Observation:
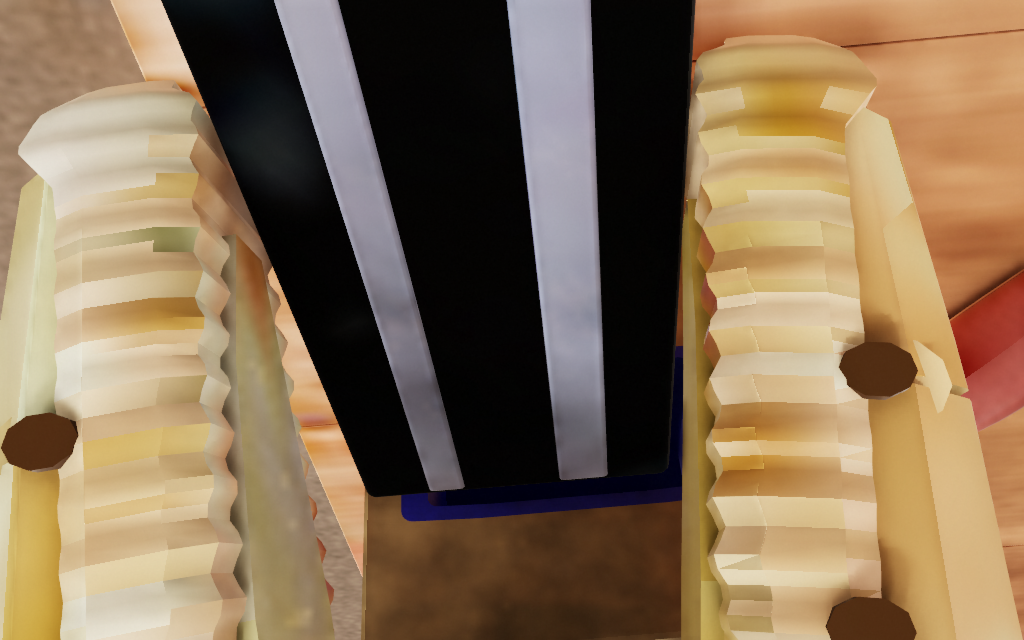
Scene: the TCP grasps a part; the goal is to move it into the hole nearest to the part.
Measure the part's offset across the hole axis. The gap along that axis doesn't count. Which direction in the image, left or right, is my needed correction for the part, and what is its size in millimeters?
Right, 9.4 mm
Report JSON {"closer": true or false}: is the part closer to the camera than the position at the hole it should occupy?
{"closer": true}
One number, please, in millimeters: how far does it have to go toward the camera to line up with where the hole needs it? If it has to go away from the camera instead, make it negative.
-6.5 mm
